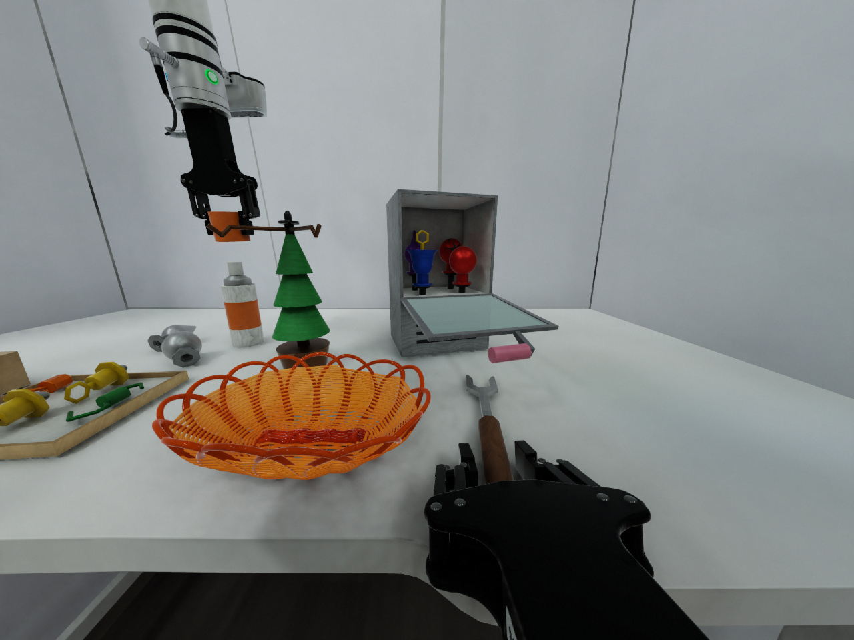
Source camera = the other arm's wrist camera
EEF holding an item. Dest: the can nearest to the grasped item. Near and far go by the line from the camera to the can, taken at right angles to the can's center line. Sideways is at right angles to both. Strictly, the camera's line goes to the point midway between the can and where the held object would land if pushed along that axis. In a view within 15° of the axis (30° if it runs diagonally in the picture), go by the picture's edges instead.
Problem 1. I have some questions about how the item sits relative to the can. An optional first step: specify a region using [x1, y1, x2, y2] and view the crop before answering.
[190, 190, 290, 290]
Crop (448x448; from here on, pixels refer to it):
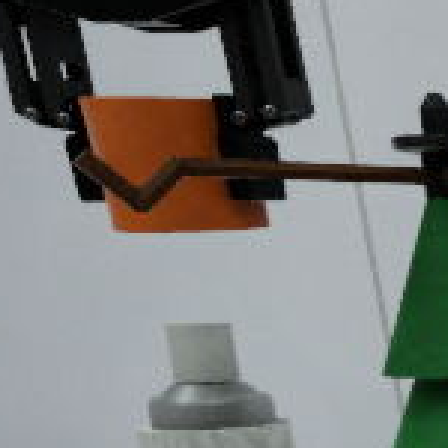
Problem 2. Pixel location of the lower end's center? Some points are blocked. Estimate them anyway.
[194, 228]
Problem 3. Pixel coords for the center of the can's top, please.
[197, 322]
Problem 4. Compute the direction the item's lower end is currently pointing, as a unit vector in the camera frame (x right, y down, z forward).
[0.00, 0.94, 0.34]
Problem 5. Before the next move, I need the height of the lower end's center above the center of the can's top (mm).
30 mm
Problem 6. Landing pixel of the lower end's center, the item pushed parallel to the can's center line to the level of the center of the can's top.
[211, 321]
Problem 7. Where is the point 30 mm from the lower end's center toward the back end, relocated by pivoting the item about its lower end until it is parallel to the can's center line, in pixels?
[178, 132]
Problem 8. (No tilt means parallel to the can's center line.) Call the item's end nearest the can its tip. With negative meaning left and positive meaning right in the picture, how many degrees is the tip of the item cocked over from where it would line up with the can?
3°
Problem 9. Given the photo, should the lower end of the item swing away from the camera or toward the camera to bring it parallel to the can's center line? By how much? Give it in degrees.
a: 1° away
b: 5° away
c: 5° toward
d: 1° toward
c
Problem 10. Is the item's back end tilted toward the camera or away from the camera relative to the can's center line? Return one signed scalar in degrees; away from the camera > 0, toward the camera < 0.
-5
